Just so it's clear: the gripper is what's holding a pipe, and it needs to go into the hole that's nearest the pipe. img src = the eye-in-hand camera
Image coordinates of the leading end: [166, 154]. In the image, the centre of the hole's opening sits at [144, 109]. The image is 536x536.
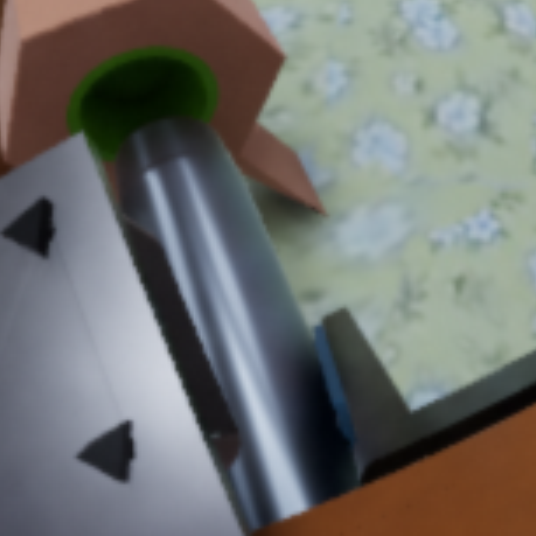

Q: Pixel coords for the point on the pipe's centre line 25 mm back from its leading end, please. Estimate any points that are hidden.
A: [192, 224]
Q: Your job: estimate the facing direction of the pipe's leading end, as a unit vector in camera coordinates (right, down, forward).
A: [-0.27, -0.78, 0.56]
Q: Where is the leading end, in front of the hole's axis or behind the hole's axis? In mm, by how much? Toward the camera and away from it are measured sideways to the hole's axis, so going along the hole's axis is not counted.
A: 6.4 mm behind
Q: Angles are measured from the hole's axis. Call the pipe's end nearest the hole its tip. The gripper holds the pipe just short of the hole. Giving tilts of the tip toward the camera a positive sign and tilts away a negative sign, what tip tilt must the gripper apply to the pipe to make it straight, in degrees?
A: +2°
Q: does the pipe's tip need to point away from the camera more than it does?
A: no
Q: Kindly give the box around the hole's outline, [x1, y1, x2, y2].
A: [78, 56, 207, 155]
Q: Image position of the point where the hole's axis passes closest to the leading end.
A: [155, 141]
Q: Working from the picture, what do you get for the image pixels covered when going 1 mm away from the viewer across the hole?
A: 2.6
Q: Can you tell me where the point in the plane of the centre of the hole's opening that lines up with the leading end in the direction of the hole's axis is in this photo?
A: [155, 122]
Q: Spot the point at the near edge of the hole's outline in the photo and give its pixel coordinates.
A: [127, 61]
